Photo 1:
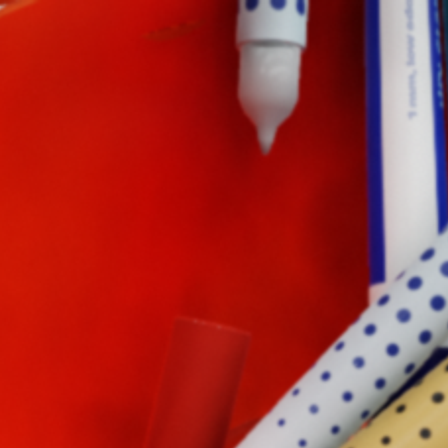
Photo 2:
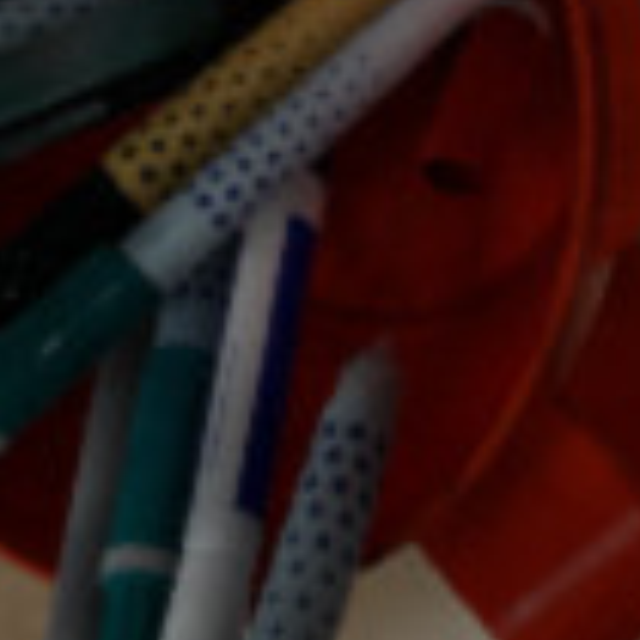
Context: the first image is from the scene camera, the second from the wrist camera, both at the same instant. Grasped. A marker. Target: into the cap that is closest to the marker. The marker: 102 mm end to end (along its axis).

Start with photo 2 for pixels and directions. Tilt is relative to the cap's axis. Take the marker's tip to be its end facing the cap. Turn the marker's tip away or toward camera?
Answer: toward
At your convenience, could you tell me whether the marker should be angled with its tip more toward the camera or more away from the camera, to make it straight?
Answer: Toward
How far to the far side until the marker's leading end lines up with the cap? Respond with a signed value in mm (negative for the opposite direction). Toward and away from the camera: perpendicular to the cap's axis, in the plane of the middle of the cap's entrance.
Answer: -3
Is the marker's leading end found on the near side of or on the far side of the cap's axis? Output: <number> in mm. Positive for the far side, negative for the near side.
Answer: 3
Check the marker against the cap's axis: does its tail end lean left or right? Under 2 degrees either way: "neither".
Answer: Right
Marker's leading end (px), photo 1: (265, 154)
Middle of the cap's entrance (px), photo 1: (212, 325)
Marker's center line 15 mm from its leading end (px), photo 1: (270, 48)
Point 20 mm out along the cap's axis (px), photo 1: (244, 189)
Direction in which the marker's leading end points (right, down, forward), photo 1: [-0.05, 1.00, 0.08]
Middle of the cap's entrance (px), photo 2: (451, 178)
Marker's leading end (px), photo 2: (388, 333)
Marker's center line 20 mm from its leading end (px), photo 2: (351, 451)
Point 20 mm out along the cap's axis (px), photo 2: (406, 289)
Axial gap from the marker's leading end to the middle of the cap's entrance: 26 mm
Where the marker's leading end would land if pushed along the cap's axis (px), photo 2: (447, 186)
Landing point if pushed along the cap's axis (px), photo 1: (224, 328)
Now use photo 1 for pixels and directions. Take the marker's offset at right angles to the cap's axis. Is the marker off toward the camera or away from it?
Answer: away
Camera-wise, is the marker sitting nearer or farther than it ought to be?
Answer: farther
